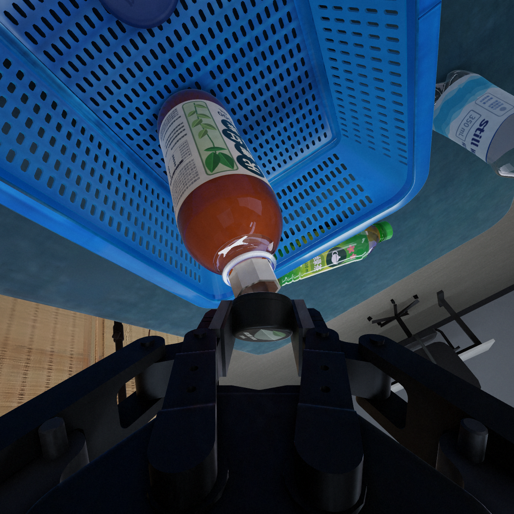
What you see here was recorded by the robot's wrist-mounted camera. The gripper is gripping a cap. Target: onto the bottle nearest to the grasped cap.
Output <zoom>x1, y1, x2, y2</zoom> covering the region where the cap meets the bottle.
<zoom>190, 260, 300, 370</zoom>
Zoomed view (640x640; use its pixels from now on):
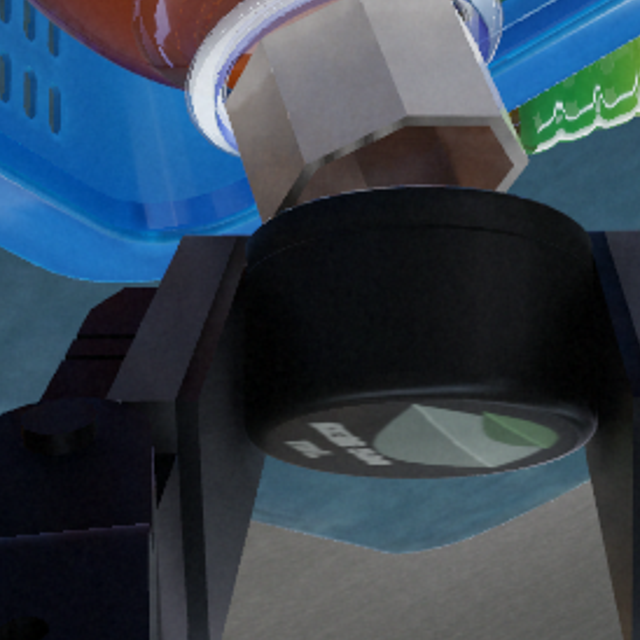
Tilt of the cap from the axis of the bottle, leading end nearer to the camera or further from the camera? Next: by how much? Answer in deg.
6° nearer
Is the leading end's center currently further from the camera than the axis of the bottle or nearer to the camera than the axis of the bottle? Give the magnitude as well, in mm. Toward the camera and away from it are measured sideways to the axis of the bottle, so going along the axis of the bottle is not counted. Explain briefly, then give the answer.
Leading end at (418, 249), bottle at (400, 195)
Gap along the axis ≈ 5.7 mm
Pushed straight on, it lands at (397, 196)
Its miss has a component of 0.4 px nearer to the camera
Scale that way ≈ 5.4 px/mm
Offset = 0.4 / 5.4 = 0.1 mm
So: 0.1 mm nearer
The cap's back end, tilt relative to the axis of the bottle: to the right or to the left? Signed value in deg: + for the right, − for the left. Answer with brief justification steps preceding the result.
Leading end at (418, 249)
10 mm back along its center line: (420, 359)
If it were straight, that would be at (456, 347)
The difference has a component of 38.2 px to the left
At about 11.71 px/mm, that's 38.2 / 11.71 = 3.3 mm
Its back end leans asin(3.3 / 10) = 19° that way, so its leading end points to the right
So: -19
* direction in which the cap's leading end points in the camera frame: [-0.01, -0.87, 0.49]
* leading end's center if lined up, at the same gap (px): (420, 248)
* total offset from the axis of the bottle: 0.2 mm
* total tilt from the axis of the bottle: 20°
